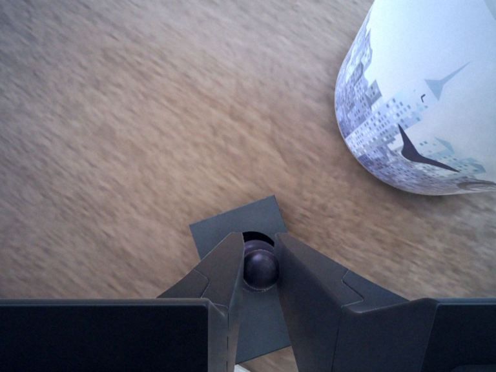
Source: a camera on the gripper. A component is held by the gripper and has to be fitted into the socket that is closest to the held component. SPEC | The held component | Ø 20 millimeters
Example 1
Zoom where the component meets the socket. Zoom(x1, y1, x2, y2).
zoom(200, 190, 340, 330)
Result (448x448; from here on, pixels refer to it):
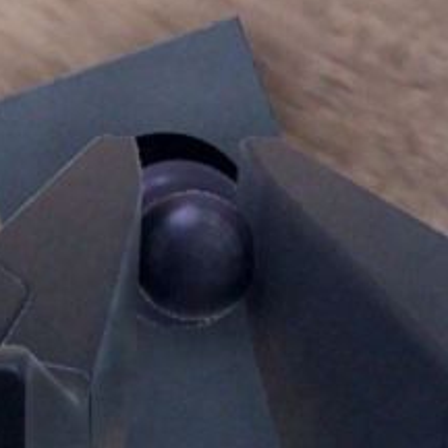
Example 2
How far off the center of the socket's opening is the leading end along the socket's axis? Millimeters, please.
Hard to tell from nearly end-on: about 0 to 7 mm. A side view would help.
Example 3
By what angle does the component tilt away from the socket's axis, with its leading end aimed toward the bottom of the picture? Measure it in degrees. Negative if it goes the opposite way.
6.7
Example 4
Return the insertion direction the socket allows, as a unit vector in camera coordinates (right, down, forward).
[0.04, 0.08, 1.00]
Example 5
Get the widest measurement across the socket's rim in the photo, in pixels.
191 px
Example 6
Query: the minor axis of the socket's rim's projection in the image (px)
187 px
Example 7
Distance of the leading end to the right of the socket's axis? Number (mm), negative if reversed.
1.7
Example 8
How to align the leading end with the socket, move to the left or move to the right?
Left
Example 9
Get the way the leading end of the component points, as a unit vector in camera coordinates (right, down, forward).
[-0.03, 0.20, 0.98]
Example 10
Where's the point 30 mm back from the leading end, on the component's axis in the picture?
(197, 257)
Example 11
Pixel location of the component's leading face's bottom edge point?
(179, 329)
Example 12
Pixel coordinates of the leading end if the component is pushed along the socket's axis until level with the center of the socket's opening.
(178, 241)
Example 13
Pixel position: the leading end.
(178, 243)
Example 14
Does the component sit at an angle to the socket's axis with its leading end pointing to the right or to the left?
Left
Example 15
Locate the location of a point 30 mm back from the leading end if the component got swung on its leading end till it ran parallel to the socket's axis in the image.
(172, 296)
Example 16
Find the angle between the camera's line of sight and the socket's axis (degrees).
8.5 degrees
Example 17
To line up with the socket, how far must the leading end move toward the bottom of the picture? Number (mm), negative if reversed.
-1.8
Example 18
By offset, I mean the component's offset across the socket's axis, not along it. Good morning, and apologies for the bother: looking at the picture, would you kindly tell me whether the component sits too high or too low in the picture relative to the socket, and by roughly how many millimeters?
Too low, by 1.8 mm
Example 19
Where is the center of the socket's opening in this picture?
(165, 226)
